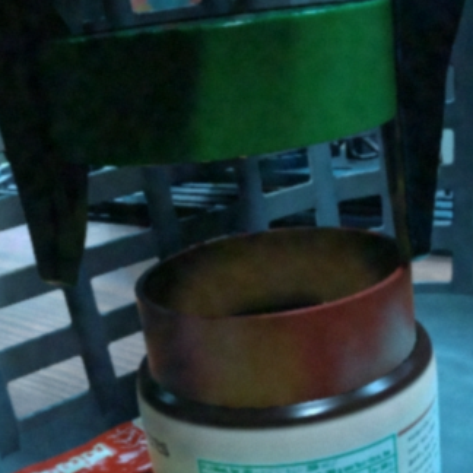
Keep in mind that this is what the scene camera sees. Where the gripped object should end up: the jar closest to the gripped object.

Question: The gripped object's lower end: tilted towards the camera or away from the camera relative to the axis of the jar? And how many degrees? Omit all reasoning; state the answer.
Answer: Towards, 0.1°
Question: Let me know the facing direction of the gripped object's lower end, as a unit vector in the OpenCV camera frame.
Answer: [0.12, 0.91, 0.39]
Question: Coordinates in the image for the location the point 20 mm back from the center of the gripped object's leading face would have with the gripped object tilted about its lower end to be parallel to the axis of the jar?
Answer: [210, 21]
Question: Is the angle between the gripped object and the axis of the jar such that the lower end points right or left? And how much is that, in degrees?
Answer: Left, 0.9°
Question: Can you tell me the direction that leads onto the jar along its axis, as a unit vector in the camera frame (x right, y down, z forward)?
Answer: [0.13, 0.91, 0.39]
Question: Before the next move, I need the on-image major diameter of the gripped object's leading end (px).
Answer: 343 px
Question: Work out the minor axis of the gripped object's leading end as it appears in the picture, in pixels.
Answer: 52 px
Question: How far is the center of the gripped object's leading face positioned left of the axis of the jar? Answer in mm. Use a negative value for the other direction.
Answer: 5.4
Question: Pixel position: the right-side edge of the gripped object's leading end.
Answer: [394, 107]
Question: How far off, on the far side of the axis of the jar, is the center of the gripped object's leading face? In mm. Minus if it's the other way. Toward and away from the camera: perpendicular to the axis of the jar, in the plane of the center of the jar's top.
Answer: -1.3
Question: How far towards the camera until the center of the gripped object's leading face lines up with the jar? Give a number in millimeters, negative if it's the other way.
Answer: -1.3
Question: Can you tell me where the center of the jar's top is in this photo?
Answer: [271, 266]
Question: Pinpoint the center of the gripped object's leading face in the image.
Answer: [226, 128]
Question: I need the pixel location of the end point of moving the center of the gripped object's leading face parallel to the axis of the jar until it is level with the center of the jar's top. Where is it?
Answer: [246, 271]
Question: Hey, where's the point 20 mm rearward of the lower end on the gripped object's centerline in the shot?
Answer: [212, 21]
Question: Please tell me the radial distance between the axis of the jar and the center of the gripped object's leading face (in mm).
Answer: 5.6 mm
